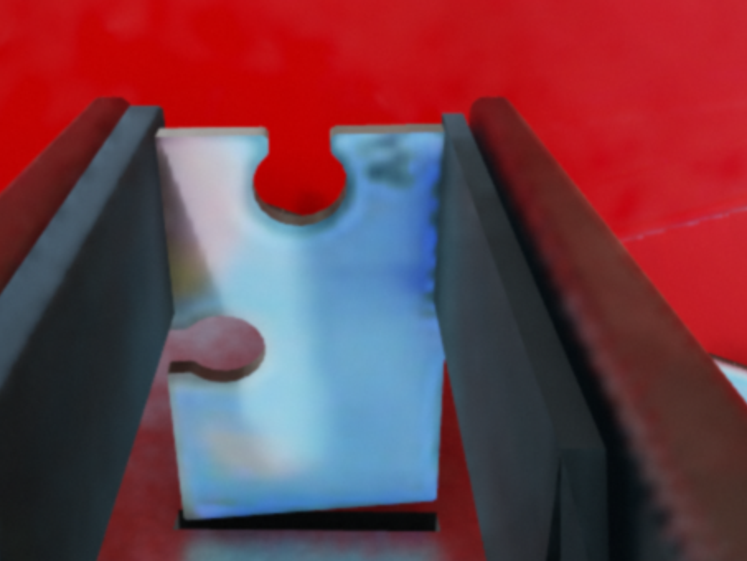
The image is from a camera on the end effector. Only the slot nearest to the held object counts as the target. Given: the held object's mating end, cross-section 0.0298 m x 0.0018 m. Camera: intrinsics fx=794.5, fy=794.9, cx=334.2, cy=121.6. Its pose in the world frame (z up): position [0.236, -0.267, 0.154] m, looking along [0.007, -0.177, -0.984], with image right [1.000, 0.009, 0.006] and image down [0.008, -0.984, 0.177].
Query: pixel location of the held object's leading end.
(308, 508)
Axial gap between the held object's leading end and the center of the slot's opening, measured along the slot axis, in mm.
2 mm
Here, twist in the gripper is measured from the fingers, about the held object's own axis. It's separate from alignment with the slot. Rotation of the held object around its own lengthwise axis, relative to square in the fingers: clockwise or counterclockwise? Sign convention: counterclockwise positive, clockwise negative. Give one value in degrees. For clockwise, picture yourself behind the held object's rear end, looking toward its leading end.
+3.4
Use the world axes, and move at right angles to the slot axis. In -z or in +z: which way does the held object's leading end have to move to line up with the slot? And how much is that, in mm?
0 mm
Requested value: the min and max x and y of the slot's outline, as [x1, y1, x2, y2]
[173, 509, 440, 531]
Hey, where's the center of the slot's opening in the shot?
(307, 520)
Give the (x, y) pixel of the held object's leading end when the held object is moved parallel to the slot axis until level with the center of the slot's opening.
(308, 523)
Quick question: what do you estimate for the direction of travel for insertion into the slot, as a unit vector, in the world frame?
[-0.01, -1.00, 0.00]
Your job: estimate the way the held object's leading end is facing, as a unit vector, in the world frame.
[0.00, -0.96, -0.27]
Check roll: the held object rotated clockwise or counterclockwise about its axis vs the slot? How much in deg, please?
counterclockwise, 3.2 degrees
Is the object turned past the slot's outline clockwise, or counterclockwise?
counterclockwise
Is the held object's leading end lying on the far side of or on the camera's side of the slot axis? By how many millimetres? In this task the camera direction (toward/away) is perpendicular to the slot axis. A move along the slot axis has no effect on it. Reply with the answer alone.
0 mm
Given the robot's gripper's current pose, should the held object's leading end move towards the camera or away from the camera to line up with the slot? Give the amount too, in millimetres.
0 mm
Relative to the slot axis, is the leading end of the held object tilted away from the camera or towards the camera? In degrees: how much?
away, 15.5 degrees
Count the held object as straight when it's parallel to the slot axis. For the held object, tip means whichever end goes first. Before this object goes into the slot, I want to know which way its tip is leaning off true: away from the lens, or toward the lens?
Away from the lens
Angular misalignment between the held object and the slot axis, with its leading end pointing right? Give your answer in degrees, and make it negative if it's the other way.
+0.5
